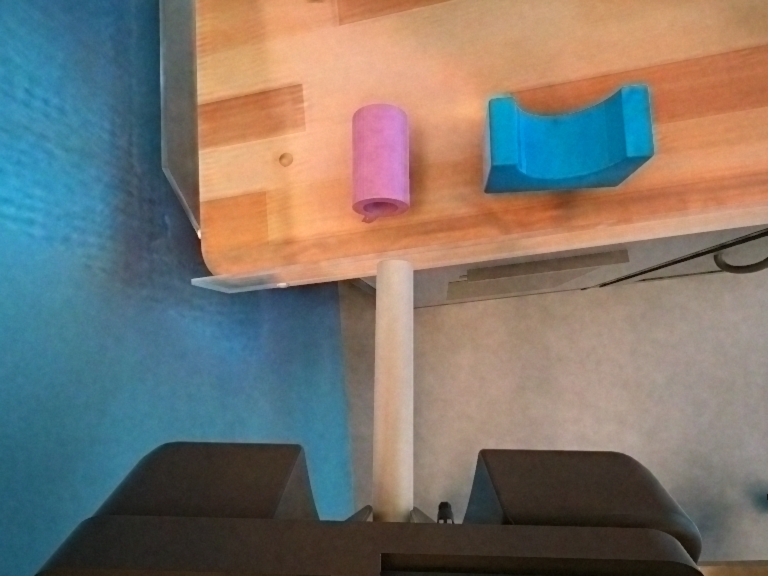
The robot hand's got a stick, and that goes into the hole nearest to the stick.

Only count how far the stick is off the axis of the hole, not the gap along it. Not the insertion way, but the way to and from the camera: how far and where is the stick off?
12.0 mm too close to the camera
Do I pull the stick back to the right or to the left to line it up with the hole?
left
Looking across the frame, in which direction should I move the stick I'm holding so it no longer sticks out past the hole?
To the left.
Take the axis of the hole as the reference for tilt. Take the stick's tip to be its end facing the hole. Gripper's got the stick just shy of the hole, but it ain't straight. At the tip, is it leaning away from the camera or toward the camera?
Away
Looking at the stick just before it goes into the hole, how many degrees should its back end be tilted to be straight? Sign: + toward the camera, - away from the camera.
-3.1°
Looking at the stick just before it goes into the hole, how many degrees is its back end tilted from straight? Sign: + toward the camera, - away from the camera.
+3.1°
